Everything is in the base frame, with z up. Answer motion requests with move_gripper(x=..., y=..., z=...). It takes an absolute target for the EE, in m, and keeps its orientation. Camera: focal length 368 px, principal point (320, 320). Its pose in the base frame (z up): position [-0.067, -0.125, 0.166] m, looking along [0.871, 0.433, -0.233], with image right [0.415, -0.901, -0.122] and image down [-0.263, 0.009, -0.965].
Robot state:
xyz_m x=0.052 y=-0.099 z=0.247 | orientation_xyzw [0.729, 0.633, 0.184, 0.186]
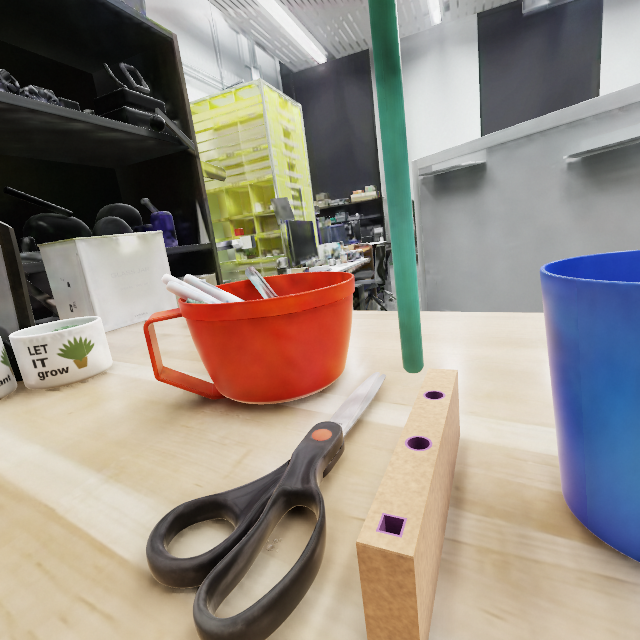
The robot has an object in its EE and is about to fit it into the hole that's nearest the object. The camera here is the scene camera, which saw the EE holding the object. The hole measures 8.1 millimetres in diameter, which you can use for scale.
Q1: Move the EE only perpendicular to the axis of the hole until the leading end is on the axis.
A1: move_gripper(x=0.049, y=-0.100, z=0.247)

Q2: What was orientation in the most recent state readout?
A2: [0.729, 0.633, 0.184, 0.186]
